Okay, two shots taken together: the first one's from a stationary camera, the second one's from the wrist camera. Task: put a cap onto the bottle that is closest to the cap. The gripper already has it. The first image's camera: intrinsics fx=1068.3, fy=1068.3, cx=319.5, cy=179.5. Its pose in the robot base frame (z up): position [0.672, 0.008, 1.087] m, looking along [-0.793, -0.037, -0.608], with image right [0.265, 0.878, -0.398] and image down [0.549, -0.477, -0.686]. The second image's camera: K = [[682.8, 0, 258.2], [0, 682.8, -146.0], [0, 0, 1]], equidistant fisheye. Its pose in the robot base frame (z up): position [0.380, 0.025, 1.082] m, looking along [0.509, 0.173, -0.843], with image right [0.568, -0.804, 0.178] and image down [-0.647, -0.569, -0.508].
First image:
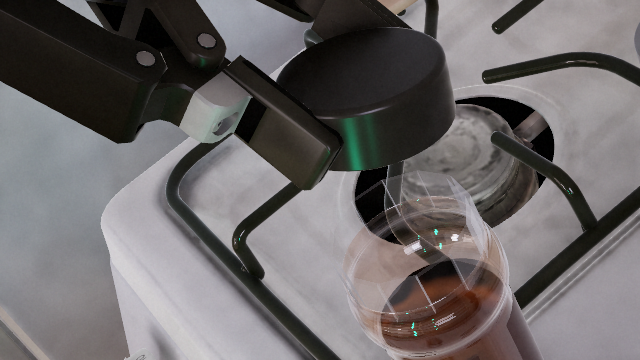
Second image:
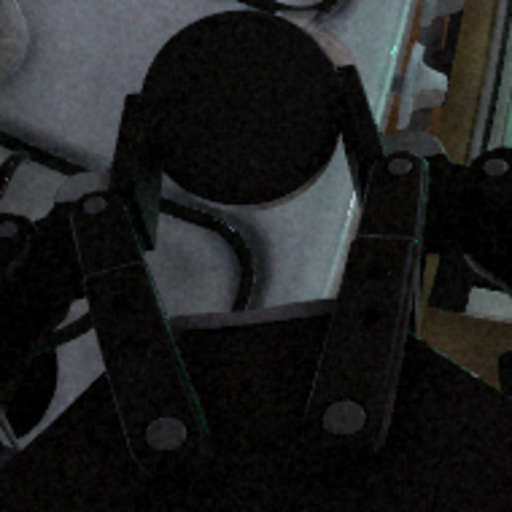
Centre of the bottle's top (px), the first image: (397, 226)
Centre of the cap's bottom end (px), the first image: (371, 123)
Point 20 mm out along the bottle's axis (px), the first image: (371, 177)
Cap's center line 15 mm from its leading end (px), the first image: (360, 78)
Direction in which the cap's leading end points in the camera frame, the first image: [0.22, 0.81, 0.54]
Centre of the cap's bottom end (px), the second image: (245, 119)
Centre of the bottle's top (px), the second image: (304, 77)
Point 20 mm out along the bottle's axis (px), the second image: (321, 61)
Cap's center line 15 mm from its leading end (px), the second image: (241, 106)
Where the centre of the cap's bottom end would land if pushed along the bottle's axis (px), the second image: (235, 128)
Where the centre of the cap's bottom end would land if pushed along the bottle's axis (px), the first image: (393, 165)

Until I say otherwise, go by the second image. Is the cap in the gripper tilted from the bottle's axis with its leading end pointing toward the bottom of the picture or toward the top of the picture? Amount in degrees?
Down, 3.2°

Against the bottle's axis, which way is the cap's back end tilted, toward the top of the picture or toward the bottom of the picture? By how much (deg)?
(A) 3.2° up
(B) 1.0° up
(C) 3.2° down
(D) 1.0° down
A

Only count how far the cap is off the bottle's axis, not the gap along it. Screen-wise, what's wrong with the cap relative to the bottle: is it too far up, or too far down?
It's too far down on the screen.

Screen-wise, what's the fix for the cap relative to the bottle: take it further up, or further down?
Take it further up on the screen.

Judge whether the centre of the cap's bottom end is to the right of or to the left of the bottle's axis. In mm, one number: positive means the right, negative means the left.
-20.7

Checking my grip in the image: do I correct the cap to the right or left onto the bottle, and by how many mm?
Right, 20.7 mm

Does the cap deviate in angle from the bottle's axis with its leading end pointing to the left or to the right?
Right

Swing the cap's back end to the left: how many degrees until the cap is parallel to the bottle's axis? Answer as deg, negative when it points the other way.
-12.7
